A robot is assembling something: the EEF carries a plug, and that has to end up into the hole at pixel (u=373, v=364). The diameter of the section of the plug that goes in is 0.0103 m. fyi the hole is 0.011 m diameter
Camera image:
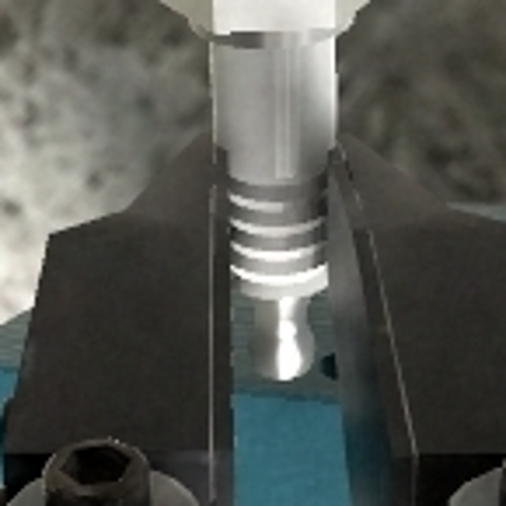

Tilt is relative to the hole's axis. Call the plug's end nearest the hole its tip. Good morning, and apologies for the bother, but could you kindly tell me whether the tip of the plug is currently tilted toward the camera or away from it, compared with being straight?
Away
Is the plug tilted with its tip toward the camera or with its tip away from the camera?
It's tilted 15° with its tip away from the camera.
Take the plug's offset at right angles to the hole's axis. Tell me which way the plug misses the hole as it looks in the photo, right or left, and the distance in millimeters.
Left, 8.7 millimeters
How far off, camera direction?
7.8 mm too close to the camera.
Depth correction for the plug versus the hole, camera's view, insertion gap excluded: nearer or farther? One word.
farther
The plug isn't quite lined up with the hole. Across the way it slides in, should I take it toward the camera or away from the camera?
away
